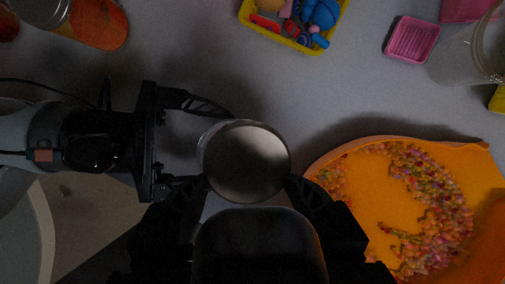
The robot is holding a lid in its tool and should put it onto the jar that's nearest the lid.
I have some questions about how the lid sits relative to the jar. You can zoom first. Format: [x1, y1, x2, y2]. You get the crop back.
[160, 40, 360, 240]
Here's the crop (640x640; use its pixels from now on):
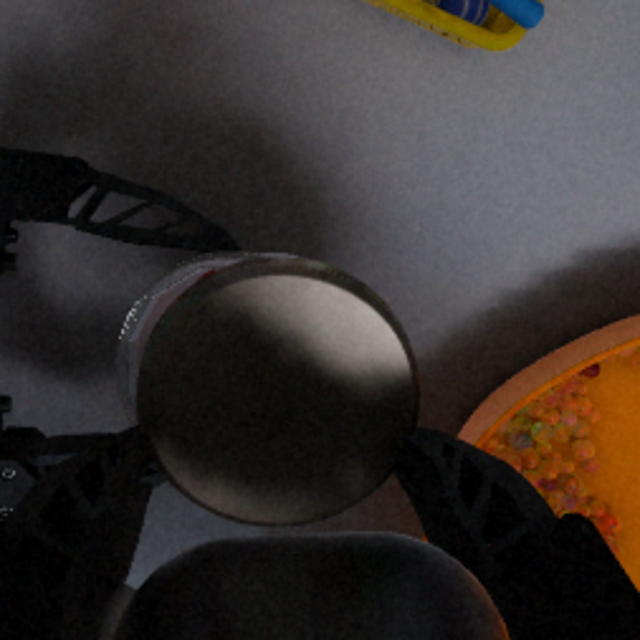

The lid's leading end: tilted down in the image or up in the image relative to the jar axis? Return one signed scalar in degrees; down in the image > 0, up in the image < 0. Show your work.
Leading end at [279, 393]
10 mm back along its center line: [280, 406]
If it were straight, that would be at [272, 401]
The difference has a component of 5.5 px down in the image
At about 3.34 px/mm, that's 5.5 / 3.34 = 1.6 mm
Its rear end leans asin(1.6 / 10) = 9° that way, so its leading end points up in the image
Answer: -9

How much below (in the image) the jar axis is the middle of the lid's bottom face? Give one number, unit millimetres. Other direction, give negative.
1.0

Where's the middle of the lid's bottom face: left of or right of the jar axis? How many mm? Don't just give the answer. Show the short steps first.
Leading end at [279, 393], jar at [224, 374]
Gap along the axis ≈ 19.3 mm
Pushed straight on, it lands at [290, 380]
Its miss has a component of 65.2 px right
Scale that way ≈ 2.85 px/mm
Offset = 65.2 / 2.85 = 22.9 mm
Answer: 22.9 mm right

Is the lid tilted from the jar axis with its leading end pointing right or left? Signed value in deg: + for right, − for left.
-12

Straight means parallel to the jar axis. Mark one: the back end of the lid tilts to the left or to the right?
right
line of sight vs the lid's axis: 23°
